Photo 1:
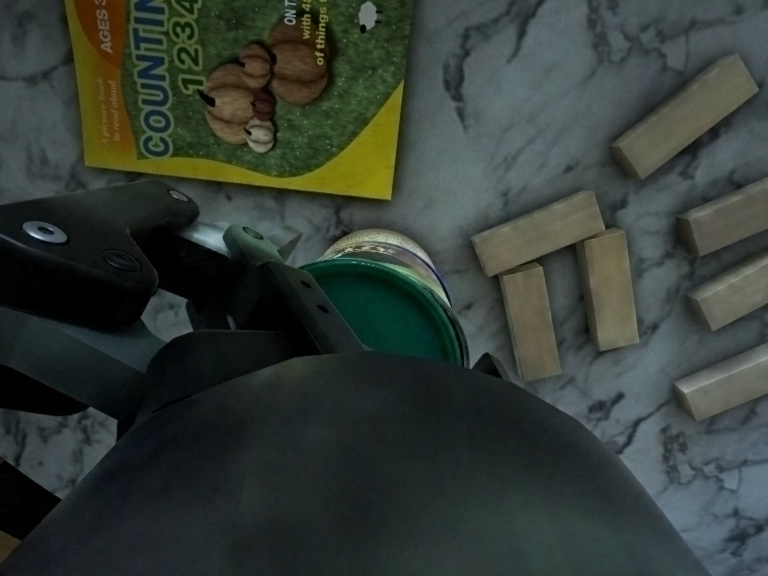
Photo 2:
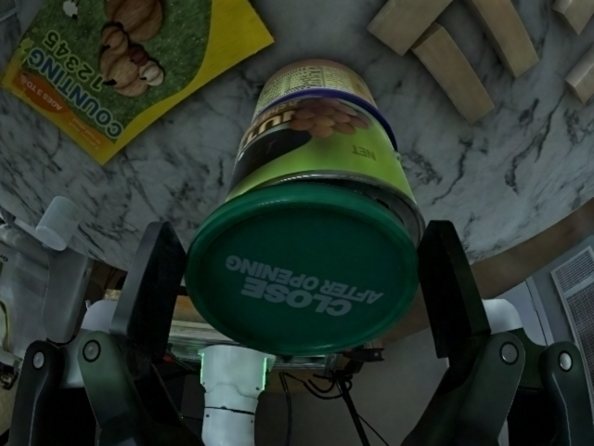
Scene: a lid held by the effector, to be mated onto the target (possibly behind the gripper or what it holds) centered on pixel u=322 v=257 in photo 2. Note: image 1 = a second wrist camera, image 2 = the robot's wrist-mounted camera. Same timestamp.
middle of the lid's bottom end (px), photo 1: x=344, y=373
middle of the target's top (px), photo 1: x=364, y=368
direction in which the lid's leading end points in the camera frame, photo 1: [-0.10, -0.09, 0.99]
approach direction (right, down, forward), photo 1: [0.03, -0.27, 0.96]
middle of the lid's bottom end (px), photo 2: x=302, y=285
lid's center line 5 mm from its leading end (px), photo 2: x=302, y=295
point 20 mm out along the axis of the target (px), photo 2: x=323, y=303
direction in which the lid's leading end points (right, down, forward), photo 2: [0.02, -0.59, 0.80]
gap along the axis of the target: 12 mm
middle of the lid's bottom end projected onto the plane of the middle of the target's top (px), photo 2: x=302, y=258
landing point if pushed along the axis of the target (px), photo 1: x=348, y=359

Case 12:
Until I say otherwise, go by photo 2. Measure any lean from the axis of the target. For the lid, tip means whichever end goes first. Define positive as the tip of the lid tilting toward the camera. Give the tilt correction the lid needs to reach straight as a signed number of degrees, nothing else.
13

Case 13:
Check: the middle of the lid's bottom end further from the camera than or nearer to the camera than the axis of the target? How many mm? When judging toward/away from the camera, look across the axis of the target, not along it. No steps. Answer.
0 mm

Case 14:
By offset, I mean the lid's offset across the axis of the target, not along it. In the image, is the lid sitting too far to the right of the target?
No

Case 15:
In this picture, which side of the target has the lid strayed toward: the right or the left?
It has strayed toward the left.

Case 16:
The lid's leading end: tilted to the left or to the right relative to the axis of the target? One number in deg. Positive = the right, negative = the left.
-1

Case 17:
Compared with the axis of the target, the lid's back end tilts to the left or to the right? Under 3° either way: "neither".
neither
